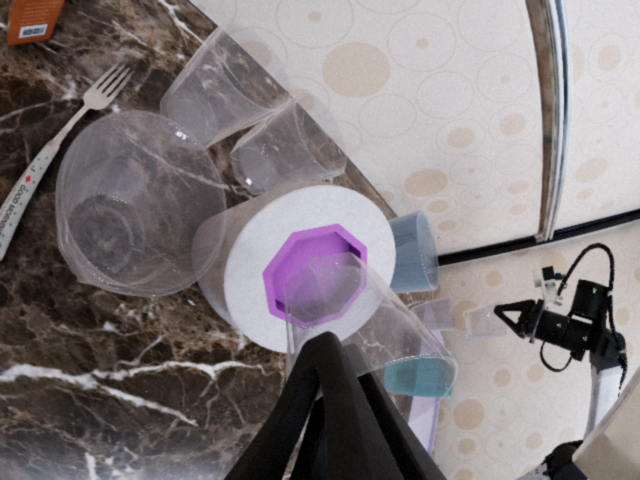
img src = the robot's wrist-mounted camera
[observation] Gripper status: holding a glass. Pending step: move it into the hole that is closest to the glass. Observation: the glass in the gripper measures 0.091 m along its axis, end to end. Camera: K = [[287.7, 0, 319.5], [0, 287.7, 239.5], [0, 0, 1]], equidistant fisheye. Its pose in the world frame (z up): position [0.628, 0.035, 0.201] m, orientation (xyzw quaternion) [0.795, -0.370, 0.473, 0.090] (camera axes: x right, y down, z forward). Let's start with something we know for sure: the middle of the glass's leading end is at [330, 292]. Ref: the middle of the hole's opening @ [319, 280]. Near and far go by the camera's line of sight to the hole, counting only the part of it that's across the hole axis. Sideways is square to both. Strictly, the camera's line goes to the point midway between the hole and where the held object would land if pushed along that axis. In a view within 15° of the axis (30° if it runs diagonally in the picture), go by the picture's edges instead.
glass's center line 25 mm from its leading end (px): [341, 317]
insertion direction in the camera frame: [-0.40, -0.32, 0.86]
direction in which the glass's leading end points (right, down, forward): [-0.23, -0.48, 0.85]
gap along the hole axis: 12.4 mm
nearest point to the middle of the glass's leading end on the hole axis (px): [326, 288]
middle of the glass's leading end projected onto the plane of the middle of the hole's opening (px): [323, 284]

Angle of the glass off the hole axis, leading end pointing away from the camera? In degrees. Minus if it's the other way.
-1.5

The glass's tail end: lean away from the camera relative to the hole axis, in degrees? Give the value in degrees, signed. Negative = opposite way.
1.5

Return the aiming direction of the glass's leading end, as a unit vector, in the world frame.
[0.84, 0.04, -0.54]

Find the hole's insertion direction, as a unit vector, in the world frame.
[0.69, 0.00, -0.72]

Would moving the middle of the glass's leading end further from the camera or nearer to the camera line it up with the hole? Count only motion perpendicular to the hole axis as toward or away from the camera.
nearer

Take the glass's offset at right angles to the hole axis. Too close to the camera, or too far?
Too far.

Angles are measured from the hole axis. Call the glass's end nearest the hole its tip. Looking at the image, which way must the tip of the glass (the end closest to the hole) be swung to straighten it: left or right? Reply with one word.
left

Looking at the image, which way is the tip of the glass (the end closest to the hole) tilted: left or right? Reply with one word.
right

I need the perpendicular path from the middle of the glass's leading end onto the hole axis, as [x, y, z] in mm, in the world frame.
[-0.1, 5.0, -0.1]
